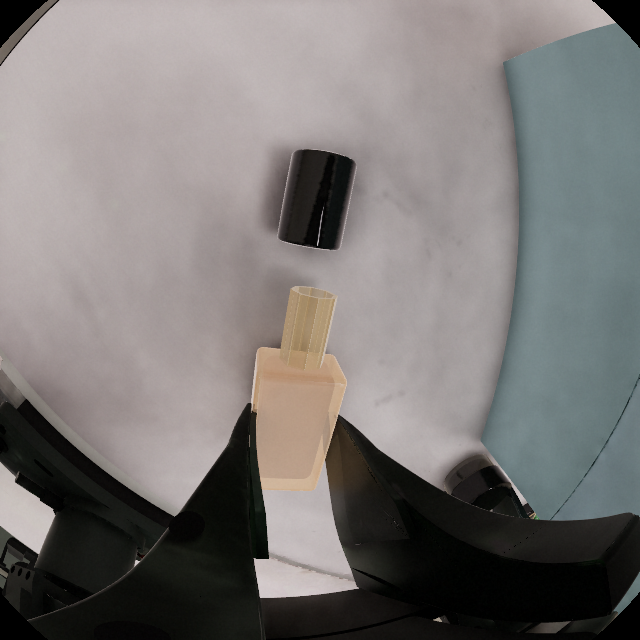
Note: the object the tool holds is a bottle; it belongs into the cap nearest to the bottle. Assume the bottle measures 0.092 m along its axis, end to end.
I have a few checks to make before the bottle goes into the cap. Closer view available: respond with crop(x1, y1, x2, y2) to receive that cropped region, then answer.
crop(200, 200, 420, 420)
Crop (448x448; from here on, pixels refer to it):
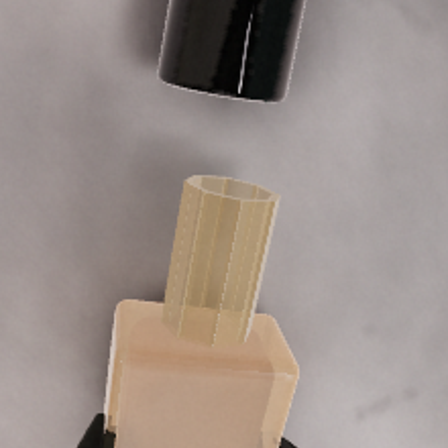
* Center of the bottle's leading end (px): (233, 188)
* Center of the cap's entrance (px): (221, 90)
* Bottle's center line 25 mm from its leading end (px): (207, 319)
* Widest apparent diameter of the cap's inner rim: 111 px
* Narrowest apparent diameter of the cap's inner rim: 11 px
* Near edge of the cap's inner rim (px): (218, 96)
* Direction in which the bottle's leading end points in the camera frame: [0.19, -0.93, -0.30]
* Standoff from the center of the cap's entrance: 15.9 mm
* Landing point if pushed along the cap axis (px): (250, 95)
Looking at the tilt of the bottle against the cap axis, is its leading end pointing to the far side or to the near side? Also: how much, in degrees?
3° to the far side
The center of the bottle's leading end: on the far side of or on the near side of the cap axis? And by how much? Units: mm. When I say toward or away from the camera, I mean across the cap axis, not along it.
Unclear from this view: probably between 8.0 mm to the near side and 6.0 mm to the far side. A closer look or another angle would help.
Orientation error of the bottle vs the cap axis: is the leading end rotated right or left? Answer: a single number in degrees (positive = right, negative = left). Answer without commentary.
1
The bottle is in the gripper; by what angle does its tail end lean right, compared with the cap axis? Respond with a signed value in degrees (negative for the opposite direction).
-1
